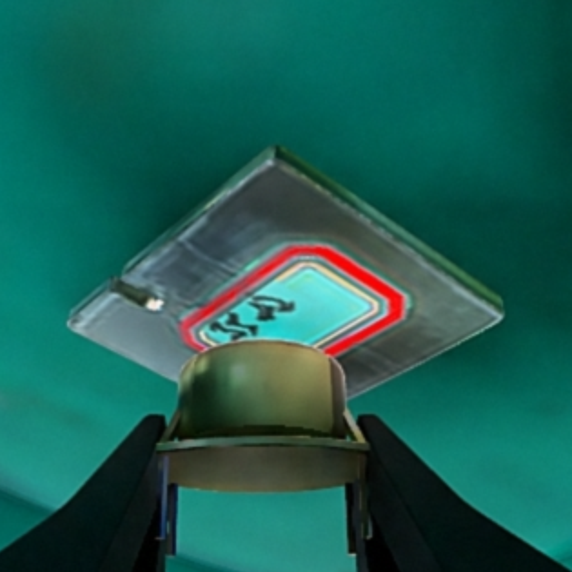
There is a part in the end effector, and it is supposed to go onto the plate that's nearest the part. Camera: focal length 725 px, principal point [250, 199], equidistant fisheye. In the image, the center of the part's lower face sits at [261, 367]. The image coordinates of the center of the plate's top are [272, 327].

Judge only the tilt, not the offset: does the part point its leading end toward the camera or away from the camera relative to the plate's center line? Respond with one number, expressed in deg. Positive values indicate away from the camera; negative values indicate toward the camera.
-8

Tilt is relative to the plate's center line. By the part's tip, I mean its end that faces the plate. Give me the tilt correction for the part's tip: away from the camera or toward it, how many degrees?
Away from the camera, 8°

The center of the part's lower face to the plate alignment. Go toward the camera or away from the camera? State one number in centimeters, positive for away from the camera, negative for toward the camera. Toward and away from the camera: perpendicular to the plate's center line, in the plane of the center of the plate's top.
-0.02

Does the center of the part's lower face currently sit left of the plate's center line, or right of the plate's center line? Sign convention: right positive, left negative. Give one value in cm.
-0.10
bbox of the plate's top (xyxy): [63, 147, 510, 433]
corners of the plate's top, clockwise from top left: [63, 329], [260, 147], [510, 316], [280, 433]
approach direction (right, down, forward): [0.12, -0.70, 0.70]
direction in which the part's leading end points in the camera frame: [0.00, -0.80, 0.60]

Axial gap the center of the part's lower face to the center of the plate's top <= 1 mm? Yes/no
no
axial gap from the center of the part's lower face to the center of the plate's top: 0.81 cm
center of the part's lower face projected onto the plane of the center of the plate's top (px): [266, 326]
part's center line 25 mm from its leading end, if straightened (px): [241, 512]
